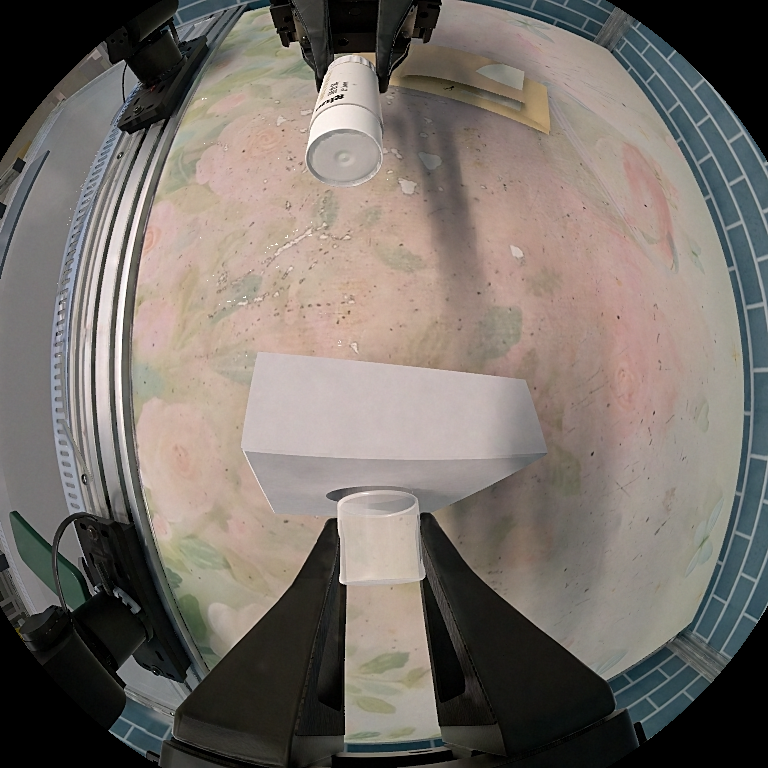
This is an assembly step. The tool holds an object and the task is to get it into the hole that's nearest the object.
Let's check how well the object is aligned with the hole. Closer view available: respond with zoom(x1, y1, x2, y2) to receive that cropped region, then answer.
zoom(280, 400, 480, 600)
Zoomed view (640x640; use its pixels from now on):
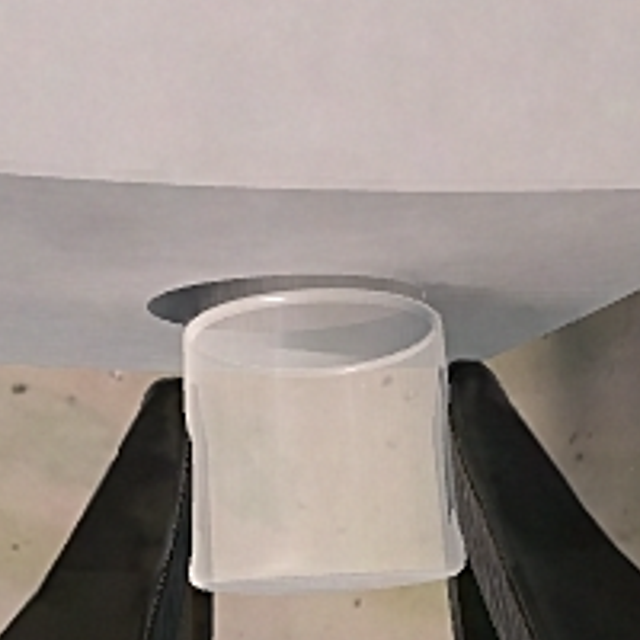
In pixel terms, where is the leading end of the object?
(313, 333)
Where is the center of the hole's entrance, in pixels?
(285, 306)
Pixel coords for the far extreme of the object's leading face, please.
(313, 369)
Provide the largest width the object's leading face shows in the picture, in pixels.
256 px
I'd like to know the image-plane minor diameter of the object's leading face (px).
82 px
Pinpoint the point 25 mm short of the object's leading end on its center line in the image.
(328, 580)
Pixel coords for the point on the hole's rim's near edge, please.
(282, 275)
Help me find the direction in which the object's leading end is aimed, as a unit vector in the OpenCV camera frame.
[-0.06, -0.75, 0.66]
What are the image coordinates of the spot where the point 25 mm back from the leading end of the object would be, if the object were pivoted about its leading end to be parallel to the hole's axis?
(329, 580)
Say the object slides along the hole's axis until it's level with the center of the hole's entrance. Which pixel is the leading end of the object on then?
(311, 300)
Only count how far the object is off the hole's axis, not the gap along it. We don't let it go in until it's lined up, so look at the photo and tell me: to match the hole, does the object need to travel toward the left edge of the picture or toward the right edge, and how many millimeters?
Toward the left edge, 3 mm
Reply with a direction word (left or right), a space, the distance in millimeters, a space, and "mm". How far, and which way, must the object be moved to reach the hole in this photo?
left 3 mm
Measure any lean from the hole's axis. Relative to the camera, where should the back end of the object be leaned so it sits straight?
Away from the camera
